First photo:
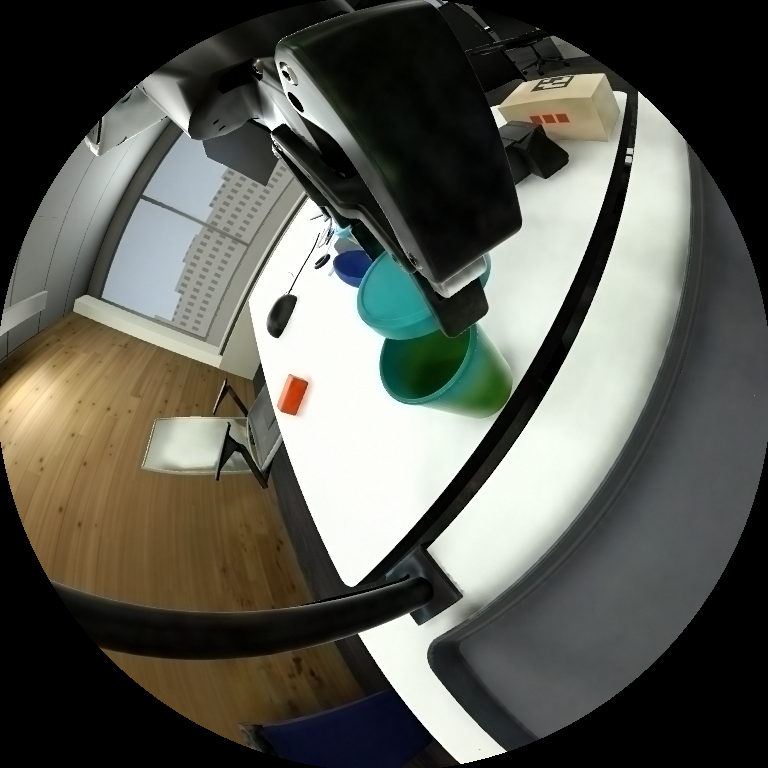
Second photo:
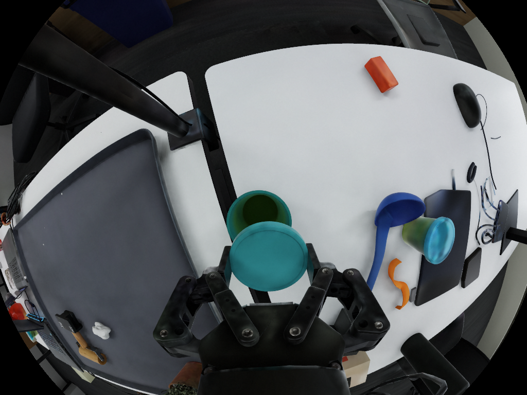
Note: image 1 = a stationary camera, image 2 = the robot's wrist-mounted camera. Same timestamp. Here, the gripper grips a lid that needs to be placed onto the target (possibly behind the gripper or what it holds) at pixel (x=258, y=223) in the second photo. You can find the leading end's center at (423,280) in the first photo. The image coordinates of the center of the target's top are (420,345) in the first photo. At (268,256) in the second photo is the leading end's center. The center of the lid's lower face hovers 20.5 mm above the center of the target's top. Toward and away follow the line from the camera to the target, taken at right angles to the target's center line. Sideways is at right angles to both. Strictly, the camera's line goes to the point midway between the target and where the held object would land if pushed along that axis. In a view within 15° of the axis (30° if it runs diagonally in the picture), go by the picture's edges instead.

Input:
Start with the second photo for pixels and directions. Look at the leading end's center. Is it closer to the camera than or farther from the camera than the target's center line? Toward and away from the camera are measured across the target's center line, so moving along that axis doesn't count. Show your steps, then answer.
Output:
The second photo: leading end at (268,256), target at (258,223)
The first photo: leading end at (423,280), target at (420,345)
Let g be the gap along the axis, d the offset away from the second photo's camera, and s the offset to the right in the second photo
s ≈ 9.7 mm
In the second photo it looks 30.0 mm out along the axis: 0.22 g + 0.97 d - 0.11 s = 30.0
In the first photo it looks 16.4 mm out along the axis: 0.73 g - 0.18 d + 0.66 s = 16.4
Solving: g = 20.4 mm, d = 27.4 mm
Final answer: farther
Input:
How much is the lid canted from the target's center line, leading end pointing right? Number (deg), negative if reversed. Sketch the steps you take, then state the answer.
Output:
Leading end at (268,256)
10 mm back along its center line: (268,262)
If it were straight, that would be at (269,261)
The difference has a component of 0.1 px left
At about 1.13 px/mm, that's 0.1 / 1.13 = 0.1 mm
Its rear end leans asin(0.1 / 10) = 1° that way, so its leading end points right
Final answer: 1
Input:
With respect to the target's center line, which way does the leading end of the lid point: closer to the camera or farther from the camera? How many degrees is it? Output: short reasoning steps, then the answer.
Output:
Leading end at (268,256)
10 mm back along its center line: (268,262)
If it were straight, that would be at (269,261)
The difference has a component of 1.8 px farther from the camera
At about 1.02 px/mm, that's 1.8 / 1.02 = 1.8 mm
Its rear end leans asin(1.8 / 10) = 10° that way, so its leading end points closer to the camera
Final answer: 10° closer
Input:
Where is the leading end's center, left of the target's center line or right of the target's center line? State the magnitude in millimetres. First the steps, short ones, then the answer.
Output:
Leading end at (268,256), target at (258,223)
Gap along the axis ≈ 20.5 mm
Pushed straight on, it lands at (268,249)
Its miss has a component of 9.5 px right
Scale that way ≈ 0.99 px/mm
Offset = 9.5 / 0.99 = 9.6 mm
Final answer: 9.6 mm right
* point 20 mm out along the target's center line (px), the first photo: (396,329)
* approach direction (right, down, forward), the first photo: [0.71, 0.29, 0.64]
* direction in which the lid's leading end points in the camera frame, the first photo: [0.58, 0.40, 0.71]
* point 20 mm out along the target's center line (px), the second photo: (258,228)
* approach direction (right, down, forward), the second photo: [0.00, -0.08, 1.00]
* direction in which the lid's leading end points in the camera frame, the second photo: [0.01, -0.25, 0.97]
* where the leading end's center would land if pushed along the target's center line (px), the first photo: (445,300)
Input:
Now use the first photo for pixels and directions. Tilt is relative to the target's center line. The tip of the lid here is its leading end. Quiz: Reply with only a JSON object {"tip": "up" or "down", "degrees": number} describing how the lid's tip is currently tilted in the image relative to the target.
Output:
{"tip": "down", "degrees": 10}
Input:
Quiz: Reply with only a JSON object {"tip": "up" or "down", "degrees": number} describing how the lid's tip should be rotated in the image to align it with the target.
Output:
{"tip": "up", "degrees": 10}
